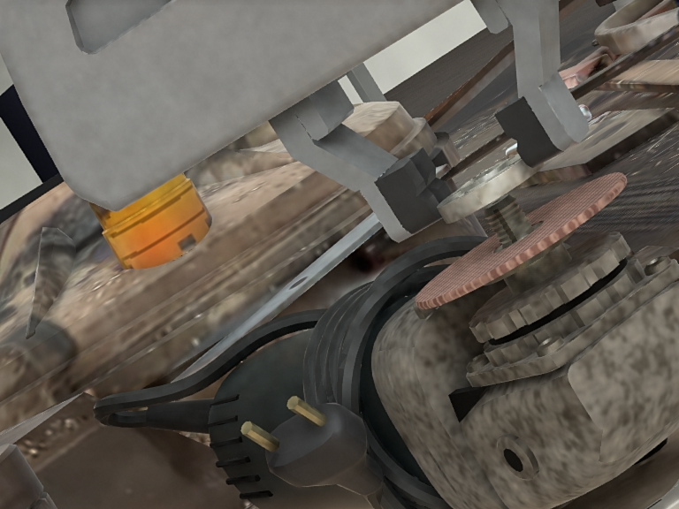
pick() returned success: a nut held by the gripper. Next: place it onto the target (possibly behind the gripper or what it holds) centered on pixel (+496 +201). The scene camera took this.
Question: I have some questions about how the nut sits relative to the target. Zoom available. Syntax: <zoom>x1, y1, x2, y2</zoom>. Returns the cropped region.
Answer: <zoom>430, 120, 560, 250</zoom>
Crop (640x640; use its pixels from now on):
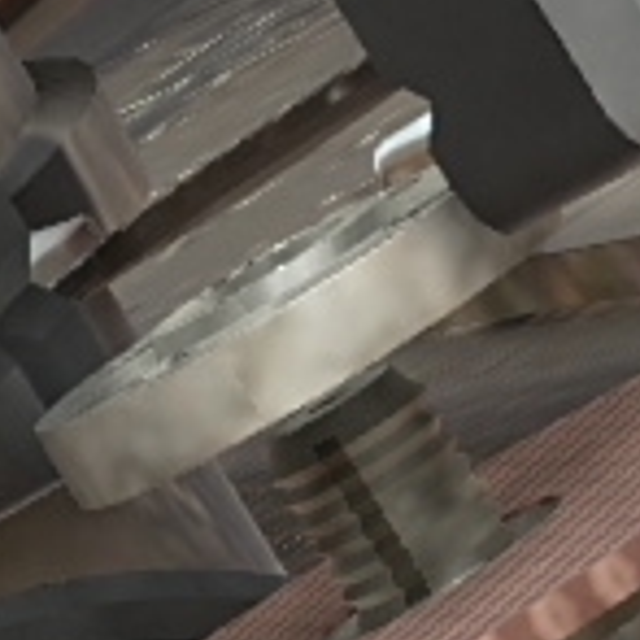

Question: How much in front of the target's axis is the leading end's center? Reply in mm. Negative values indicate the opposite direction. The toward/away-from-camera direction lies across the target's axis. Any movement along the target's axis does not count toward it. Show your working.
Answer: Leading end at (322, 362), target at (327, 401)
Gap along the axis ≈ 1.6 mm
Pushed straight on, it lands at (338, 387)
Its miss has a component of 6.2 px away from the viewer
Scale that way ≈ 1.97 px/mm
Offset = 6.2 / 1.97 = 3.1 mm
Answer: -3.1

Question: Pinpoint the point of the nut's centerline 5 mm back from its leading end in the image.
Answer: (273, 282)

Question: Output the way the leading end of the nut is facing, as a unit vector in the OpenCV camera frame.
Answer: [0.53, 0.85, 0.08]

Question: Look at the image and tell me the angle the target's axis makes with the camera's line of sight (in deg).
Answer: 84

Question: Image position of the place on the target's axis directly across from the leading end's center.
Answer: (311, 376)
